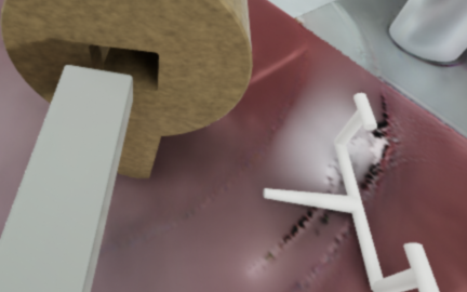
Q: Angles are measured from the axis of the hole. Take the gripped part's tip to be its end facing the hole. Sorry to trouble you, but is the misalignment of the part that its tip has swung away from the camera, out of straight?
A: No
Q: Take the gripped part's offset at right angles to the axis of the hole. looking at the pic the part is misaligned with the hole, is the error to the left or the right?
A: to the left
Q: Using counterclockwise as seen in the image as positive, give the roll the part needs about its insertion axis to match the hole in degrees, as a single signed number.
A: 5
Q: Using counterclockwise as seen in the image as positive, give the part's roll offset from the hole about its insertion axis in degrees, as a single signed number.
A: -5
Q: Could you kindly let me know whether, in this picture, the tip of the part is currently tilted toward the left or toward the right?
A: The tip is tilted toward the left.
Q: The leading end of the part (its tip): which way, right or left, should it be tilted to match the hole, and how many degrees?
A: Right, 3°
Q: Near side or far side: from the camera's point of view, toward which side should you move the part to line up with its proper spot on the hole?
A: Far side
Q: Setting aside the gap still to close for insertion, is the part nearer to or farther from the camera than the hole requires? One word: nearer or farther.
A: nearer
